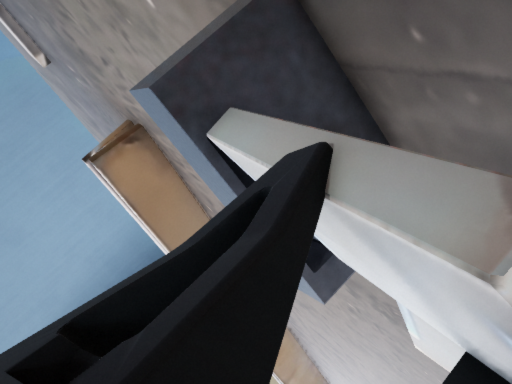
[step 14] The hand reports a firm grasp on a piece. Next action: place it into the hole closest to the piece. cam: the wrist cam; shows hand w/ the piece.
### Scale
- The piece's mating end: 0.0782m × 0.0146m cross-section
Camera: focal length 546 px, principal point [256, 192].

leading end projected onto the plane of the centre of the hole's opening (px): [274, 183]
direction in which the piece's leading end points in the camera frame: [-0.29, -0.20, 0.94]

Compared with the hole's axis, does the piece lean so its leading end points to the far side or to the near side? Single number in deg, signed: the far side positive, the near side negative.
7

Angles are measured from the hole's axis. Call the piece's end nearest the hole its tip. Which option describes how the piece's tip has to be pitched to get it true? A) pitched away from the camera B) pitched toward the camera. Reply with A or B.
B

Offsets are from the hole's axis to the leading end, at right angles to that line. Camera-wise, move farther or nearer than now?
Farther

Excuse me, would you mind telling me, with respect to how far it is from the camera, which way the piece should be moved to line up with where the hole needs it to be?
Farther from the camera

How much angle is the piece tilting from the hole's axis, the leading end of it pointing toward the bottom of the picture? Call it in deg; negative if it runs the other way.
-6
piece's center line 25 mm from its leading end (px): [311, 199]
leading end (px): [287, 186]
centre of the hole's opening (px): [276, 197]
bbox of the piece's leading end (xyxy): [204, 105, 360, 257]
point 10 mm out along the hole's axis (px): [288, 200]

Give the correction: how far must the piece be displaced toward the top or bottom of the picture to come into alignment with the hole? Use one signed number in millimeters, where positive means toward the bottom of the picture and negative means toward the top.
+5.5 mm

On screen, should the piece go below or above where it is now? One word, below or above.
below
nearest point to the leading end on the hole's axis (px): [289, 201]
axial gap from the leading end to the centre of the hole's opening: 11.2 mm
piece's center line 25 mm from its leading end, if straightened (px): [320, 195]

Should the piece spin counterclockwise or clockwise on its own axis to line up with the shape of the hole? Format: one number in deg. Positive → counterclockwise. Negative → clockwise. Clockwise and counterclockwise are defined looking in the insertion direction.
-8

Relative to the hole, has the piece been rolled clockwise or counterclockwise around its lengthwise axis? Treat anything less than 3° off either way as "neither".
counterclockwise
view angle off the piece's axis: 23°
